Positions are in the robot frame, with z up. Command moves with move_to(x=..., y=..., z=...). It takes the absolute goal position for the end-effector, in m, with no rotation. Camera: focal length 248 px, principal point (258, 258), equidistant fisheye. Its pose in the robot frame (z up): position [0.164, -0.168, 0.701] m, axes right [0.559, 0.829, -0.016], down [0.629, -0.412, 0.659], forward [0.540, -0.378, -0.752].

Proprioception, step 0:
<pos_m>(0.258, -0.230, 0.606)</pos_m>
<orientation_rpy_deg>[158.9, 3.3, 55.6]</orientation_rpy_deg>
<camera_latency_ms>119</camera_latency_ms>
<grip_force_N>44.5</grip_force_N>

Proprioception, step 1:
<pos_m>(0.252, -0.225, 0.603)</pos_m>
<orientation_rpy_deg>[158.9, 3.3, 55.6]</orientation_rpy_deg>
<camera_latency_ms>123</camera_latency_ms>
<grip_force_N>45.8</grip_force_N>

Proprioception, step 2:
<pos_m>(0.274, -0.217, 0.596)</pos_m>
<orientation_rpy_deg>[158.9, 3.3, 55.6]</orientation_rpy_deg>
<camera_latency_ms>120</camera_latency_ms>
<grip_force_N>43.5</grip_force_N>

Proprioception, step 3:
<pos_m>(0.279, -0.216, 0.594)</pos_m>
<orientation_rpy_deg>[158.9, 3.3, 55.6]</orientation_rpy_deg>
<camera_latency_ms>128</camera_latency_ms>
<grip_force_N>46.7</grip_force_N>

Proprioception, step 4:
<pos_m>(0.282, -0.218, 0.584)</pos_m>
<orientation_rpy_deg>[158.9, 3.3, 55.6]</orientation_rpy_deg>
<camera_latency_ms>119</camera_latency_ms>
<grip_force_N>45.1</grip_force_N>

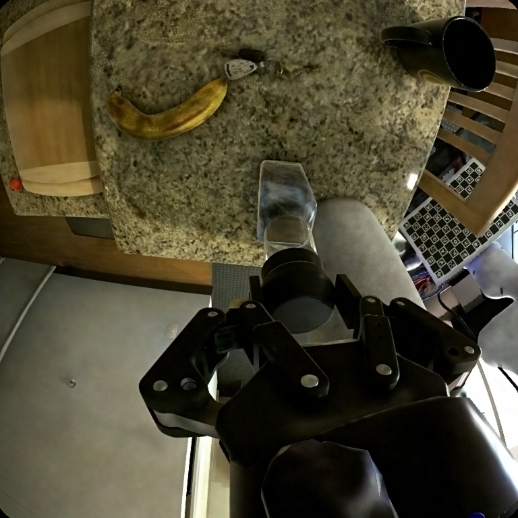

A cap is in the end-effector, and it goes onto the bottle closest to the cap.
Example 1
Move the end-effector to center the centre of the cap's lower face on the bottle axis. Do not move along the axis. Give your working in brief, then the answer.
Now at (0.282, -0.218, 0.584)
Move by (0.002, -0.001, 0.000)
x: 0.282 + 0.002 = 0.284
y: -0.218 - 0.001 = -0.219
z: 0.584 + 0.000 = 0.584
Final answer: move_to(x=0.284, y=-0.219, z=0.584)
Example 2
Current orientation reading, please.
[158.9, 3.3, 55.6]
